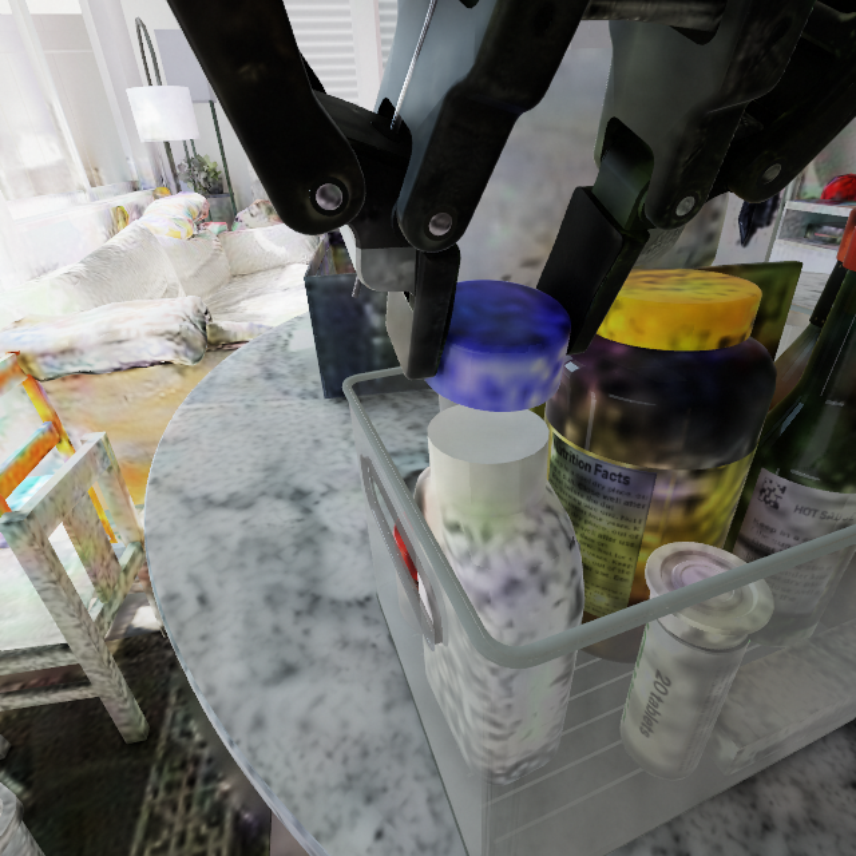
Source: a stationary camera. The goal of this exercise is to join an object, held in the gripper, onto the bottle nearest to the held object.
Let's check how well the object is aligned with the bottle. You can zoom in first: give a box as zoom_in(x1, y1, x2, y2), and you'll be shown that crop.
zoom_in(330, 290, 580, 540)
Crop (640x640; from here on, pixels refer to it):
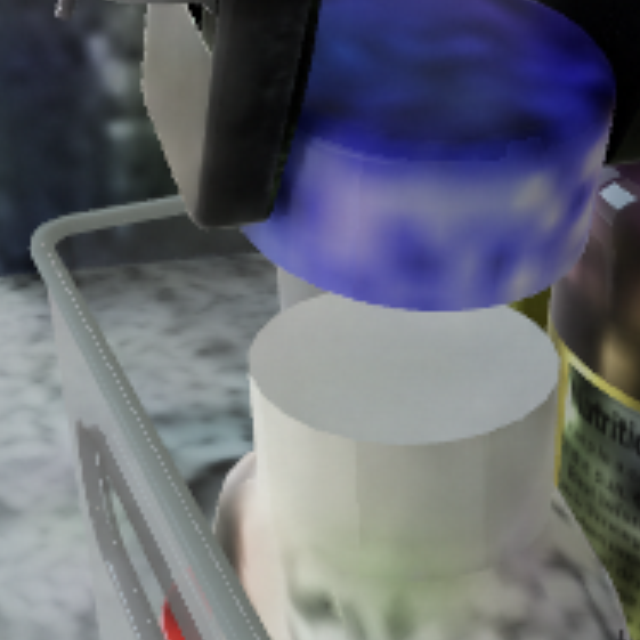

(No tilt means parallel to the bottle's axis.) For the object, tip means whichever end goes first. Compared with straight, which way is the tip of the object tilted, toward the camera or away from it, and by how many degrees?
Away from the camera, 9°

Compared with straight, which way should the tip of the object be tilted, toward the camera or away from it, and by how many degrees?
Toward the camera, 9°

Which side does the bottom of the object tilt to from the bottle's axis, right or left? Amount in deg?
5° left
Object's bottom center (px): (406, 201)
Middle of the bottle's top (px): (403, 354)
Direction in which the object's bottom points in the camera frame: [-0.03, 0.77, 0.63]
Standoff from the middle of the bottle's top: 0.0187 m
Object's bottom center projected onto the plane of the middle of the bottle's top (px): (403, 354)
